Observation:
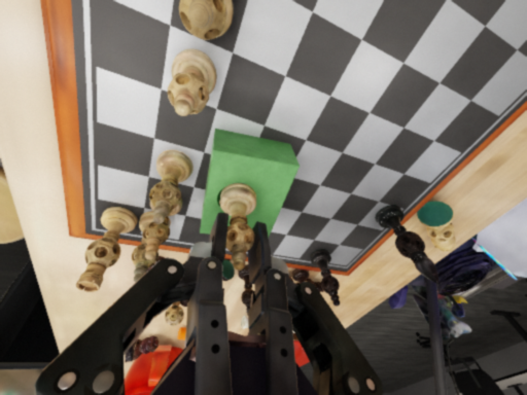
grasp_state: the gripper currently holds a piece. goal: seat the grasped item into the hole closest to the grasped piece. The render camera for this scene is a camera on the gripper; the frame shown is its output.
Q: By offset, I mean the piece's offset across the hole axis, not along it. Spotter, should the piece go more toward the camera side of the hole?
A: No
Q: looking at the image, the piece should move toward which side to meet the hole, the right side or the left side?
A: the left side
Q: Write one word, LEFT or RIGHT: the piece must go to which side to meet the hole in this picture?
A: LEFT
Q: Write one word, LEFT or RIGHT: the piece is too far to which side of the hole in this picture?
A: RIGHT
